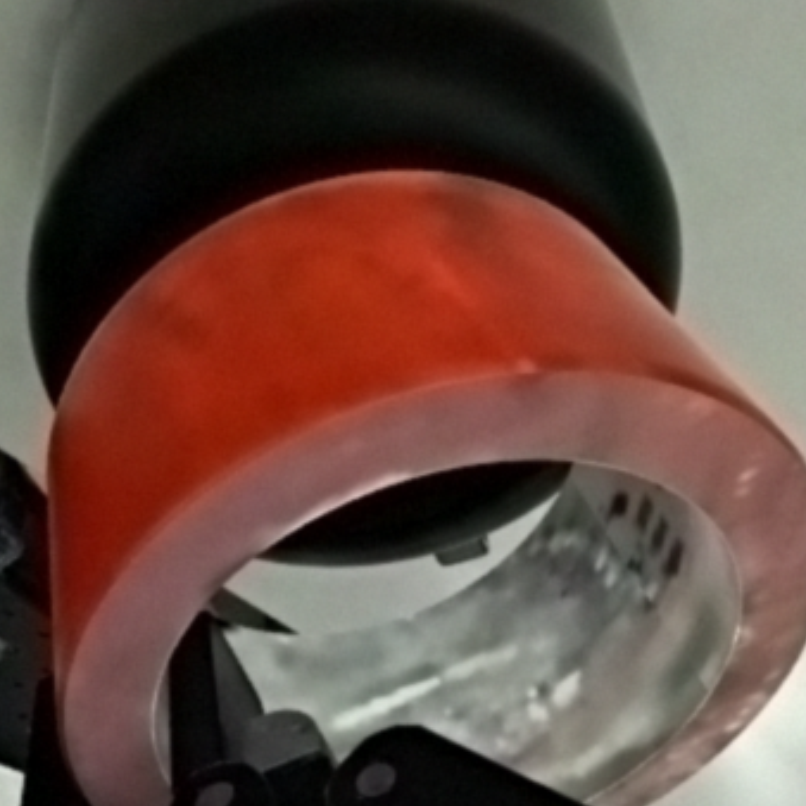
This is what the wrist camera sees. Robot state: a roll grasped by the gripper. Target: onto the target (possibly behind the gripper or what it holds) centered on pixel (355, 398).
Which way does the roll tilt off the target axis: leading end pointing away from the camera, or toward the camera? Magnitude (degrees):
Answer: away, 6 degrees
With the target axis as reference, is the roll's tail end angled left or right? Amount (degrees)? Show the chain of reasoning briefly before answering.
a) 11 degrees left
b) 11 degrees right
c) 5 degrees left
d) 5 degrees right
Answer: Leading end at (356, 471)
30 mm back along its center line: (408, 599)
If it were straight, that would be at (369, 618)
The difference has a component of 40.1 px right
At about 7.04 px/mm, that's 40.1 / 7.04 = 5.7 mm
Its tail end leans asin(5.7 / 30) = 11° that way, so its leading end points left
Final answer: b
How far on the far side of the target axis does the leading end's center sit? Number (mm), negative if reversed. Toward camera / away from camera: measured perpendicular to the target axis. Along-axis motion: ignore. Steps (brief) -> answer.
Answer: Leading end at (356, 471), target at (355, 398)
Gap along the axis ≈ 19.8 mm
Pushed straight on, it lands at (349, 391)
Its miss has a component of 7.2 px toward the camera
Scale that way ≈ 4.38 px/mm
Offset = 7.2 / 4.38 = 1.6 mm
Final answer: -1.6
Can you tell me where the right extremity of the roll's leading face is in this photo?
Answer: (652, 403)
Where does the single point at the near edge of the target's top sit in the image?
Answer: (336, 183)
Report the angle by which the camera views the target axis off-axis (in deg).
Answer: 41 degrees
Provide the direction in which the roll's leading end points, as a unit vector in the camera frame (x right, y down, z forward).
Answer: [-0.16, -0.69, 0.71]
